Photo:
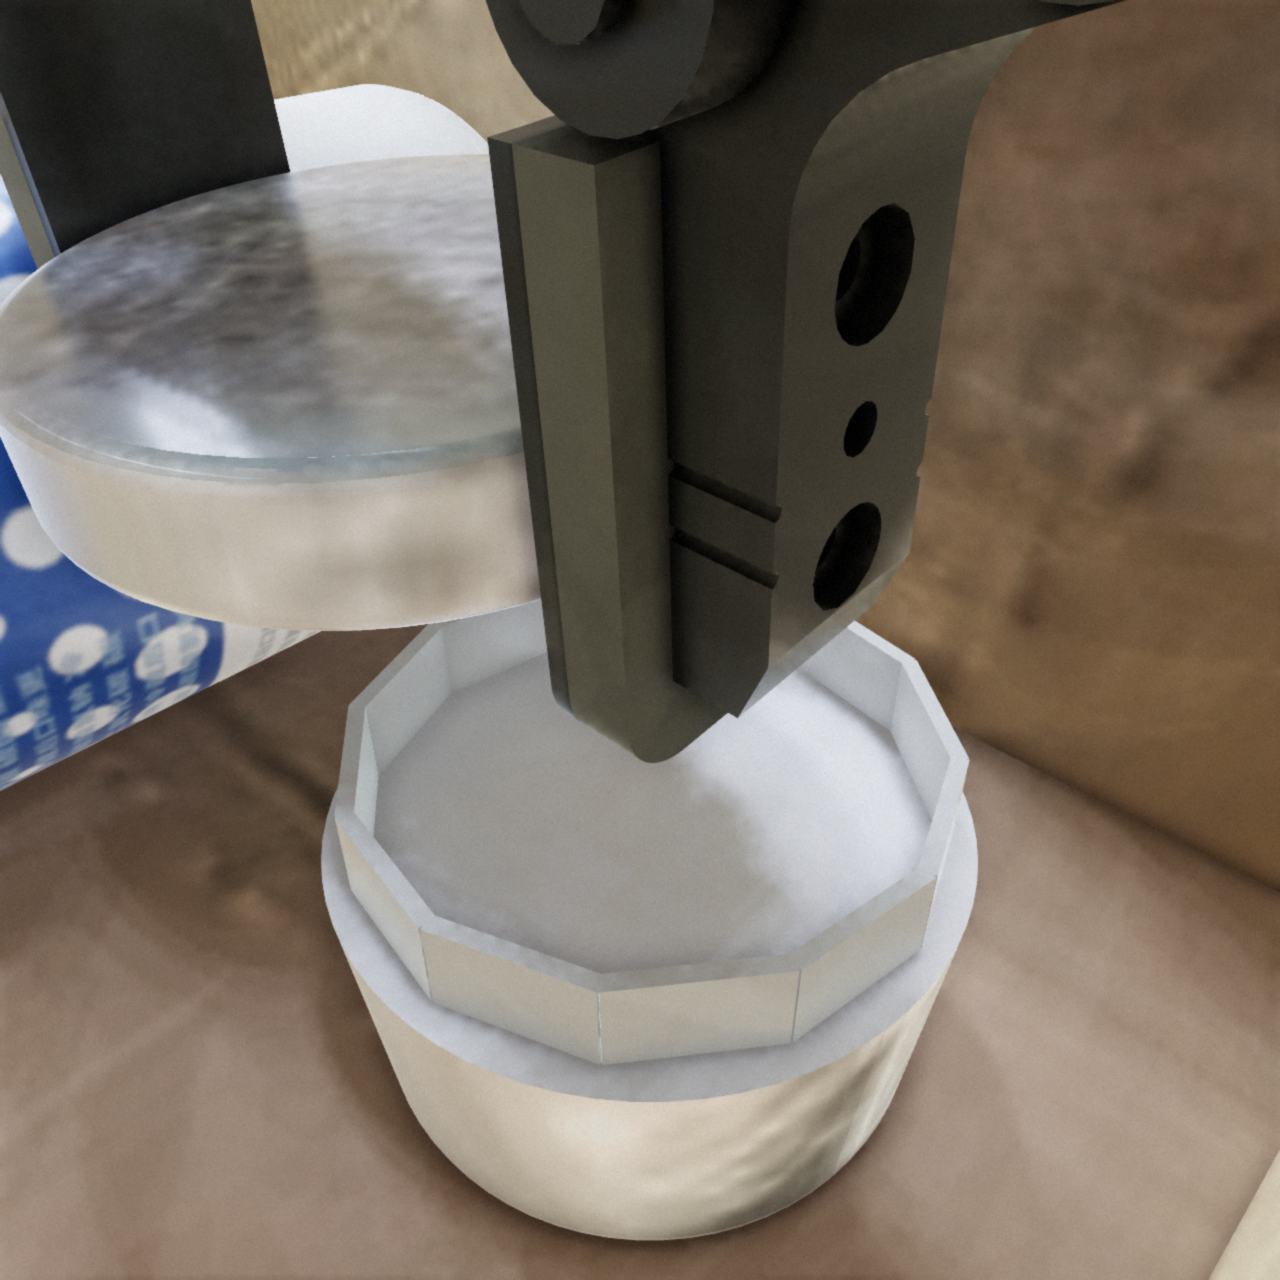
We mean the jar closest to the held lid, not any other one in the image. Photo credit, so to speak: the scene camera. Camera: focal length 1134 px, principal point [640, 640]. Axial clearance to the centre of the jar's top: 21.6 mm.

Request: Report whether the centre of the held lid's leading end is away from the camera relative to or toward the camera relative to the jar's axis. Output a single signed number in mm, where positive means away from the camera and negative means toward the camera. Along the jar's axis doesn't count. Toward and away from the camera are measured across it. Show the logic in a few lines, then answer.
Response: Leading end at [417, 413], jar at [650, 731]
Gap along the axis ≈ 21.6 mm
Pushed straight on, it lands at [446, 634]
Its miss has a component of 111.0 px away from the camera
Scale that way ≈ 7.24 px/mm
Offset = 111.0 / 7.24 = 15.3 mm
So: +15.3
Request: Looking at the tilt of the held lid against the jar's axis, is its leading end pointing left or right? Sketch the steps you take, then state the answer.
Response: Leading end at [417, 413]
10 mm back along its center line: [395, 290]
If it were straight, that would be at [401, 287]
The difference has a component of 5.7 px left
At about 13.8 px/mm, that's 5.7 / 13.8 = 0.4 mm
Its tail end leans asin(0.4 / 10) = 2° that way, so its leading end points right
So: right
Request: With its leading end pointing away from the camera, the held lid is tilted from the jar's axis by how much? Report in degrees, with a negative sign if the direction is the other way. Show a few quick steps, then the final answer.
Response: If it were straight, the held lid would be seen about 66° from end-on
It's seen about 63° from end-on
Its tail end leans 66 - 63 = 3° toward the camera, so its leading end points away from the camera
So: +3
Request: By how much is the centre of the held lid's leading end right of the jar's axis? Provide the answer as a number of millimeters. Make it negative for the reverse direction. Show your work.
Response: Leading end at [417, 413], jar at [650, 731]
Gap along the axis ≈ 21.6 mm
Pushed straight on, it lands at [446, 634]
Its miss has a component of 195.8 px left
Scale that way ≈ 11.77 px/mm
Offset = 195.8 / 11.77 = 16.6 mm
So: -16.6
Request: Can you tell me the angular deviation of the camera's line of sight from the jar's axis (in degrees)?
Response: 49
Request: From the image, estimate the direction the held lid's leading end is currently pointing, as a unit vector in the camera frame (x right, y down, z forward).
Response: [0.04, 0.77, 0.64]
